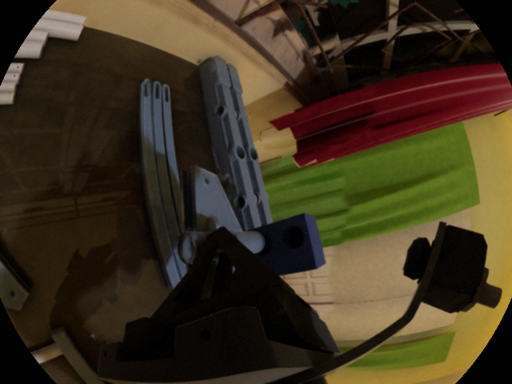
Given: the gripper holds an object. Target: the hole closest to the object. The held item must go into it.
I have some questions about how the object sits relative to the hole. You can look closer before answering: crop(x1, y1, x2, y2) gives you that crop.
crop(230, 210, 330, 310)
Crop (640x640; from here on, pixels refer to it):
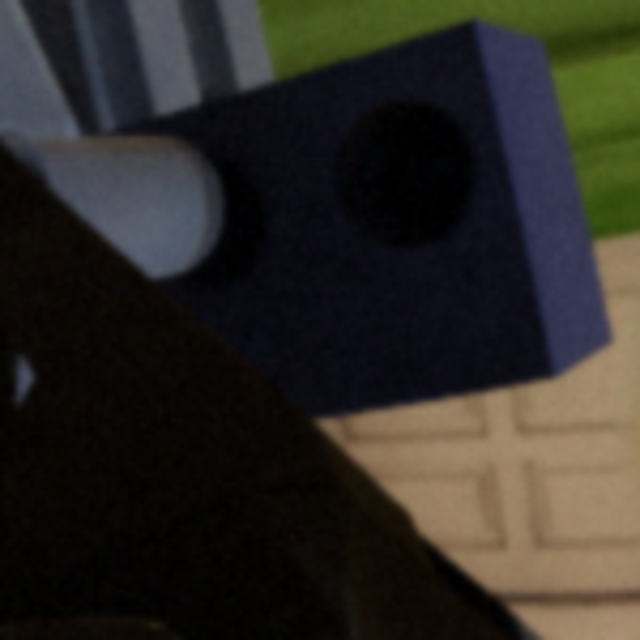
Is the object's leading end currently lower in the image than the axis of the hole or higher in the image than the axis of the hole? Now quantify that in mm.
Higher, 3.3 mm
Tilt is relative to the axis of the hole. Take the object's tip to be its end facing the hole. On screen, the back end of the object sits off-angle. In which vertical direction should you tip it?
Up
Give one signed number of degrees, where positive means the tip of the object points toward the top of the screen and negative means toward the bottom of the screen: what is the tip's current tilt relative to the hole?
3
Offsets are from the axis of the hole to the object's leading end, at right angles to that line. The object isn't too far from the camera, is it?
No, it isn't.
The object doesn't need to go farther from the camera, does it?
Yes, it does.
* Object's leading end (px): (163, 205)
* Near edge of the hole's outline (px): (265, 220)
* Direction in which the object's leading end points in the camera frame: [0.54, 0.15, 0.83]
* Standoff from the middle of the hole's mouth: 16.2 mm
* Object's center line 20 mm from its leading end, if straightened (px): (89, 207)
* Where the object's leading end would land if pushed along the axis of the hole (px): (214, 204)
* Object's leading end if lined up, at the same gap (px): (152, 226)
